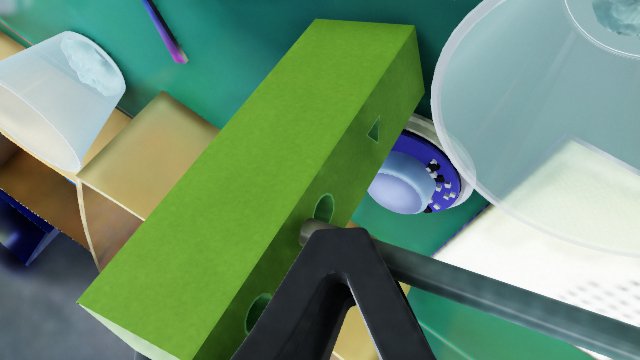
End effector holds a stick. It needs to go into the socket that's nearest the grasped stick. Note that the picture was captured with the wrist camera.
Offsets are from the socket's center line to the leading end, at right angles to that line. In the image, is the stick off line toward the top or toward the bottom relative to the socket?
Toward the bottom
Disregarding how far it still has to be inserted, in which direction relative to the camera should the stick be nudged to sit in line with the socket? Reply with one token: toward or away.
away
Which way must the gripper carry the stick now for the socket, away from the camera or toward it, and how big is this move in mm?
Away from the camera, 9.6 mm.
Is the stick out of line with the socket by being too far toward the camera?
Yes
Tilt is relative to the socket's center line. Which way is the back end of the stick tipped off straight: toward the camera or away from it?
The back end is tipped away from the camera.
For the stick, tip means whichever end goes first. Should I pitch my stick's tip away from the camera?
Yes.
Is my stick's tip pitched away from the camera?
No.
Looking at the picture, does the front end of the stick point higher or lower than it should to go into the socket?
higher
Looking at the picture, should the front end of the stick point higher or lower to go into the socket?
lower
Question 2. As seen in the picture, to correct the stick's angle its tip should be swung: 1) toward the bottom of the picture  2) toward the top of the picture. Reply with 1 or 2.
1
